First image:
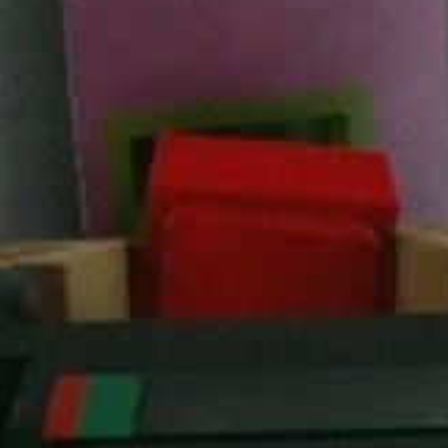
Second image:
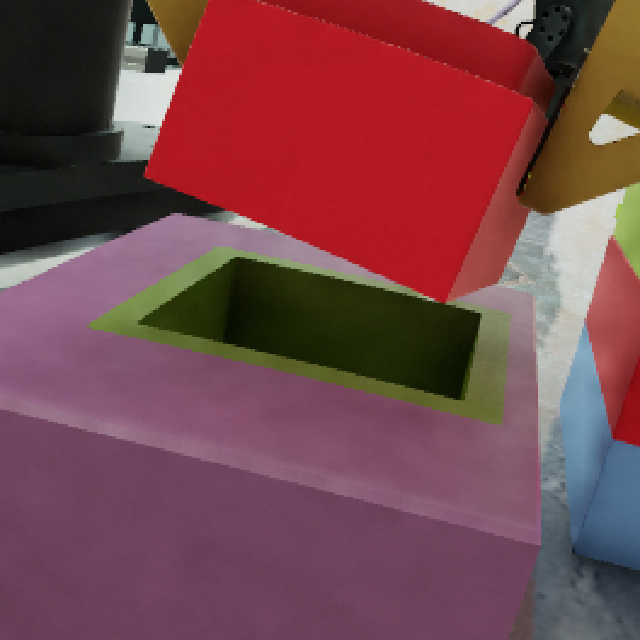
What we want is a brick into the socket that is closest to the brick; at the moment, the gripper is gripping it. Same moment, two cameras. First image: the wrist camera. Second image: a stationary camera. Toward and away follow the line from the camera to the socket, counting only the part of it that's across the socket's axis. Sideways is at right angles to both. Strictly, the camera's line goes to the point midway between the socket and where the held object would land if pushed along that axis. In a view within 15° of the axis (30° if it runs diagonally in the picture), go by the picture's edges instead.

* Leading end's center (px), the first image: (263, 248)
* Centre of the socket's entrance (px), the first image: (248, 231)
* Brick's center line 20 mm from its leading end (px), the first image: (263, 312)
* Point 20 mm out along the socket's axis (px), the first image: (270, 274)
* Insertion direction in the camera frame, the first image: [-0.21, -0.13, 0.97]
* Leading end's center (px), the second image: (340, 232)
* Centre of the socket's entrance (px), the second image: (330, 315)
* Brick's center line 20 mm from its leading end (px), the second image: (412, 58)
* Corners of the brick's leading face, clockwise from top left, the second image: (141, 176), (270, 185), (498, 283), (443, 304)
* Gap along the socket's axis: 9.3 mm
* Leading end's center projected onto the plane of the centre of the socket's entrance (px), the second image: (324, 314)
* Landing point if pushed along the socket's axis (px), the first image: (253, 229)

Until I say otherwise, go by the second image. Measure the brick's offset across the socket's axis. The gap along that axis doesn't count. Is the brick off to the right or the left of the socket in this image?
The left

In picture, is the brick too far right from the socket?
No

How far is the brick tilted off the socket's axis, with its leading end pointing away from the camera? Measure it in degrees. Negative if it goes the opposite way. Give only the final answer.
-4

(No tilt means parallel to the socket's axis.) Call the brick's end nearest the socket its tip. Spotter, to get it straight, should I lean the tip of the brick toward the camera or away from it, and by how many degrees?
Away from the camera, 4°

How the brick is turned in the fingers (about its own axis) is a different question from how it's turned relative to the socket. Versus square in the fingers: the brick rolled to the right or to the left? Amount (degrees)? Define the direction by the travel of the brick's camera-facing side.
Left, 6 degrees

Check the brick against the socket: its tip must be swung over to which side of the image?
Right

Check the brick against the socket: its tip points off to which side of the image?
Left

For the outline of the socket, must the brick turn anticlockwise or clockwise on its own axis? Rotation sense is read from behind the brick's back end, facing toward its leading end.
Anticlockwise

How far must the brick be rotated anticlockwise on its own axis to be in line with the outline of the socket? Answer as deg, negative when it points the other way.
9

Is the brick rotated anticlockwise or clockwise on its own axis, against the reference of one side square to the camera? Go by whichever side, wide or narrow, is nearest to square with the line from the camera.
Clockwise
